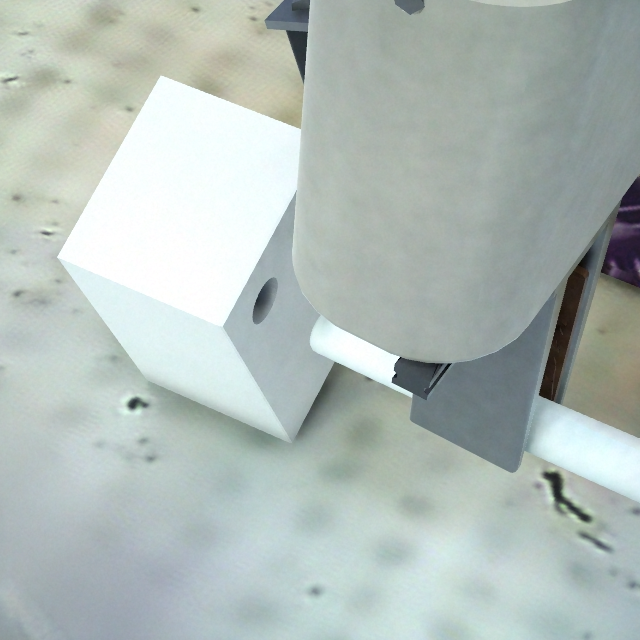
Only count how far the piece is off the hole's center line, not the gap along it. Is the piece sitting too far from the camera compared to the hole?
No
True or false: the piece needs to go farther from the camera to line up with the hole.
True
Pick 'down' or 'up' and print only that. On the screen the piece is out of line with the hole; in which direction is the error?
down
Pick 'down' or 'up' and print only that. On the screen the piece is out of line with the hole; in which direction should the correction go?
up
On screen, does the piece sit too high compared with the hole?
No
